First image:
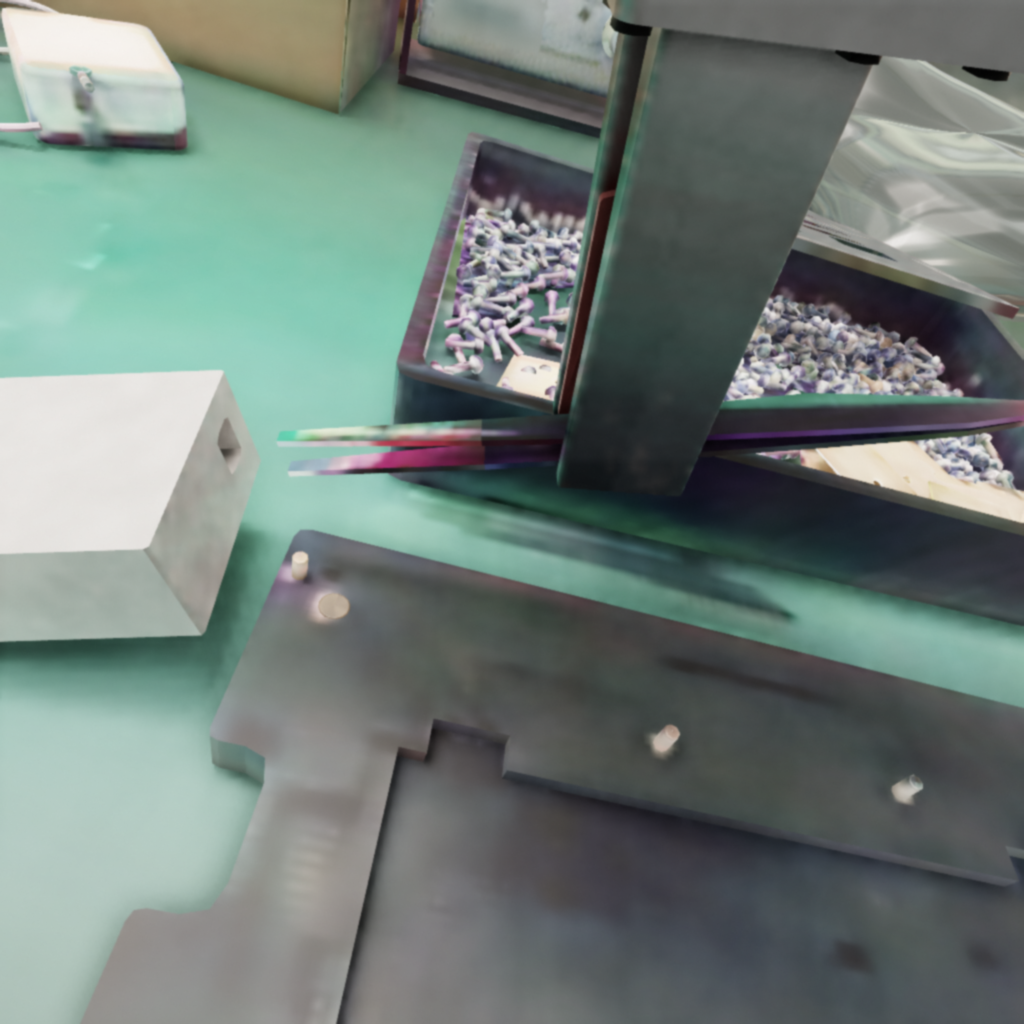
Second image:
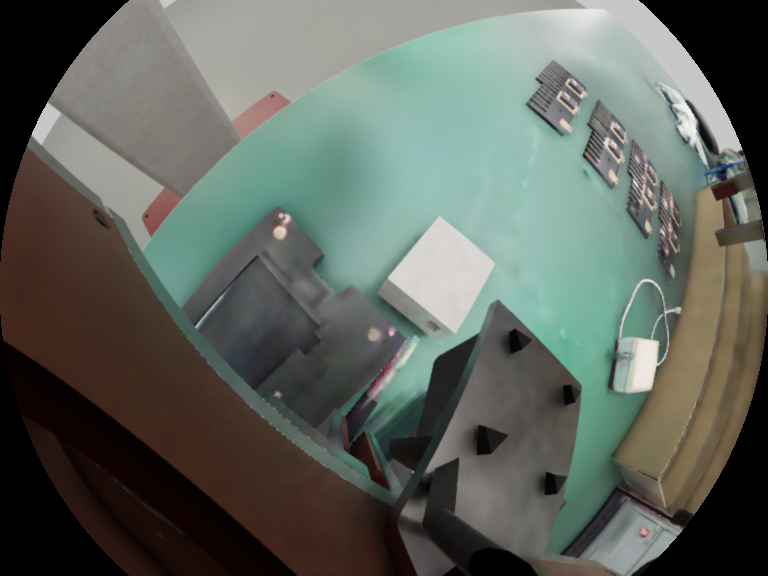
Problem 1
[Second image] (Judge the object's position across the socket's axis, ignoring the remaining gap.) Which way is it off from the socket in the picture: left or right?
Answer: Left
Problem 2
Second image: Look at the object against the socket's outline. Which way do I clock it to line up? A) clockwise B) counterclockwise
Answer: B
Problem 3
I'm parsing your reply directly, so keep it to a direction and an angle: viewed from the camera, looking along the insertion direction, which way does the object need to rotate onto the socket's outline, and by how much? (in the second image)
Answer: counterclockwise 6°
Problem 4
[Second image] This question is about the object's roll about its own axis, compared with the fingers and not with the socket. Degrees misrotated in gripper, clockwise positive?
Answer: +6°
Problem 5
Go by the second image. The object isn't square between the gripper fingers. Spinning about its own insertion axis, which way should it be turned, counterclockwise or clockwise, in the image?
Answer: counterclockwise
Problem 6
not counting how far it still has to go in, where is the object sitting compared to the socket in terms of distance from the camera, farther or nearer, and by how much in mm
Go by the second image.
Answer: nearer, 2.9 mm
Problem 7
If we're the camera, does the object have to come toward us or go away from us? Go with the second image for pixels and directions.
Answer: away from us
